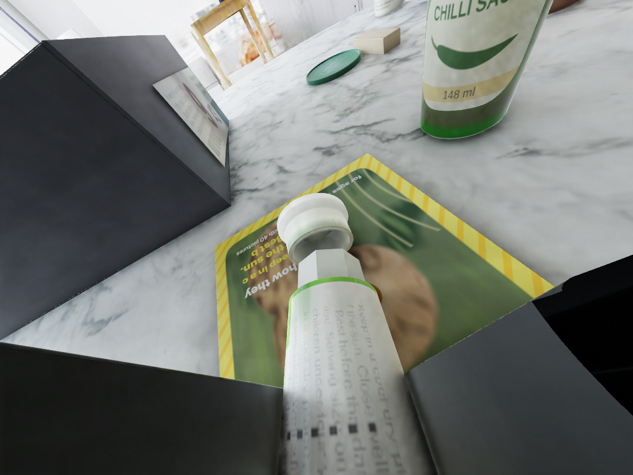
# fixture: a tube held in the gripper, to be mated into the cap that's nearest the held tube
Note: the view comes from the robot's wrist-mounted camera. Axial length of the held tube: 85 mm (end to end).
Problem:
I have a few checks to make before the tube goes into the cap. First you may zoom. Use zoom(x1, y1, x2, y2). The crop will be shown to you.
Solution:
zoom(60, 85, 450, 475)
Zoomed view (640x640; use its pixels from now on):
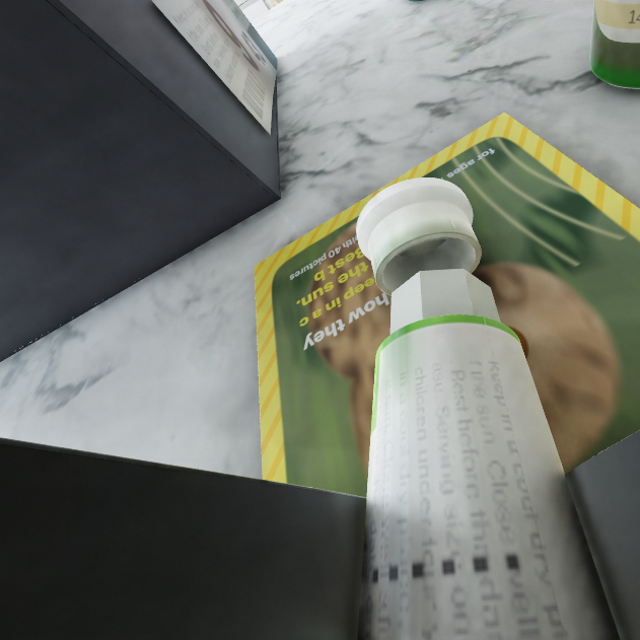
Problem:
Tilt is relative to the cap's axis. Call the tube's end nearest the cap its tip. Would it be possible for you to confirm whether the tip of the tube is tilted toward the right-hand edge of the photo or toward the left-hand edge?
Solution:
It is tilted toward the right-hand edge.
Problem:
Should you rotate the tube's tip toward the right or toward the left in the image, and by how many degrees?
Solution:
Toward the left, 9.0°
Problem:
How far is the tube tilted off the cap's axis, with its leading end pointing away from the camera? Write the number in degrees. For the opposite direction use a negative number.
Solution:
+13.4
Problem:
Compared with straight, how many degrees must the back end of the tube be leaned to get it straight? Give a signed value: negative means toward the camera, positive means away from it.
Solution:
+13.4°
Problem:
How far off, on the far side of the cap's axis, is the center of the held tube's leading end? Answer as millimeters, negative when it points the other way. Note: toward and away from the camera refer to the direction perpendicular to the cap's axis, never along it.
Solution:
-2.5
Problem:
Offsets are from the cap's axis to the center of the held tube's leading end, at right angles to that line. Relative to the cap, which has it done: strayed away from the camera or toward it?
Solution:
toward
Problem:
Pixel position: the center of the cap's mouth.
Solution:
(429, 269)
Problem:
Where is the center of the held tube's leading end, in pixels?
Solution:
(440, 303)
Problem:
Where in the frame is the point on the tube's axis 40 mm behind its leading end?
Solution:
(470, 537)
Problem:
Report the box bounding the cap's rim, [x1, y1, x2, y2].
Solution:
[382, 237, 474, 295]
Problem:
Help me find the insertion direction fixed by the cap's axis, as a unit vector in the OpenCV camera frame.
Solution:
[-0.25, -0.76, 0.59]
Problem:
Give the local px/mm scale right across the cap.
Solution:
3.8
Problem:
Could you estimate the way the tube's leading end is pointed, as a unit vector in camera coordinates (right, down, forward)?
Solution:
[-0.05, -0.66, 0.75]
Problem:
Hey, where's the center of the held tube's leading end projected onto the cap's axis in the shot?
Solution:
(442, 307)
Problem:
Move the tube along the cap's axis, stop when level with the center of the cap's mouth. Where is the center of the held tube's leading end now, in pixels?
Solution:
(427, 264)
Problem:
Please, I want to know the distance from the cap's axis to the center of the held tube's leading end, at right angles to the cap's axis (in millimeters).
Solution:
2.5 mm
